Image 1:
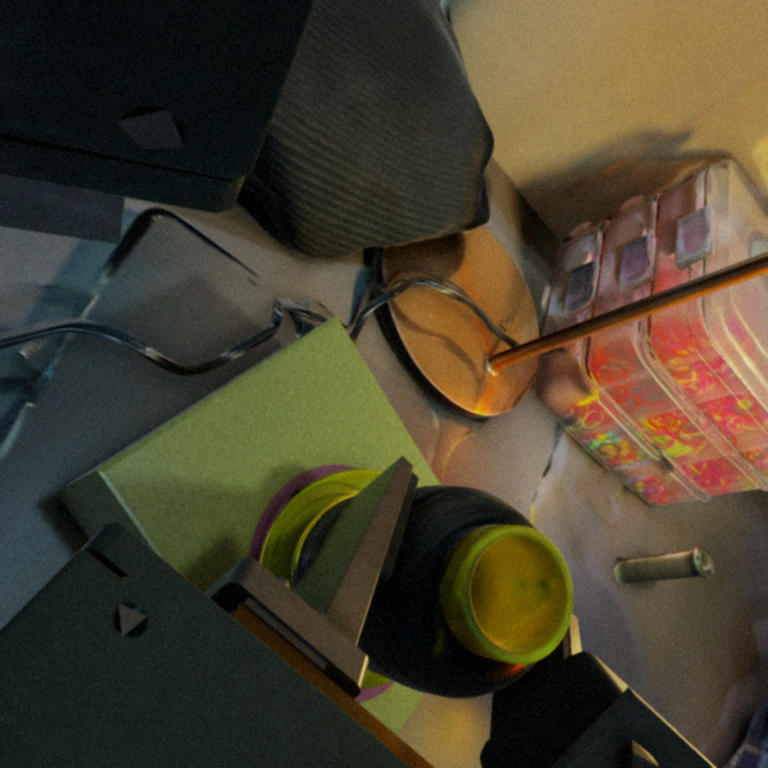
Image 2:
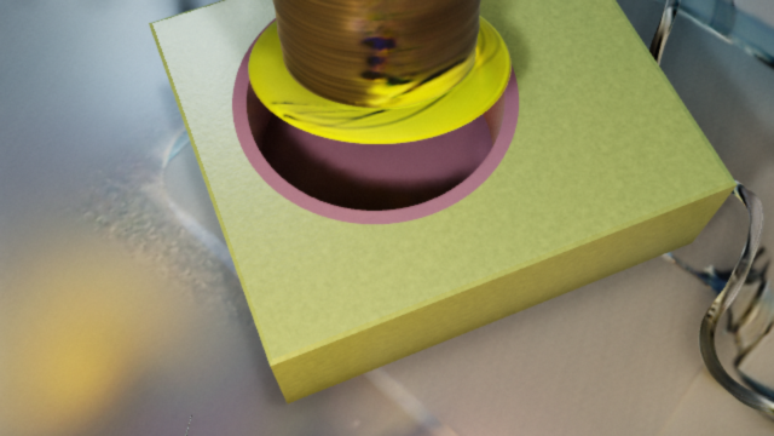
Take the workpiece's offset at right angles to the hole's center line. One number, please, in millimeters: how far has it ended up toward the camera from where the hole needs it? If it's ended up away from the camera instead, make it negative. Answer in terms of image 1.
+3.1 mm
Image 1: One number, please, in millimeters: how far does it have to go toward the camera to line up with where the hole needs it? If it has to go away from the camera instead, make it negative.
-3.1 mm
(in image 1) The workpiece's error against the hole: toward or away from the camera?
Toward
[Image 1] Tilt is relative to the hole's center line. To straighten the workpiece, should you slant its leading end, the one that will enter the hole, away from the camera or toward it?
toward
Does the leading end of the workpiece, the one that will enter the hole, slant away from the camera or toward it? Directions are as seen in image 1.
away
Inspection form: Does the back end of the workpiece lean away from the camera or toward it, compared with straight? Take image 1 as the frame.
The back end leans 19° toward the camera.
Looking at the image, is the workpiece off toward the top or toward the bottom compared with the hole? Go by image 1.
It's off toward the top of the image.
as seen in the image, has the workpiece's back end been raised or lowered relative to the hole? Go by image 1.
it's been lowered.
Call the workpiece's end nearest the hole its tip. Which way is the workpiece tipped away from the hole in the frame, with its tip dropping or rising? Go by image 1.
rising
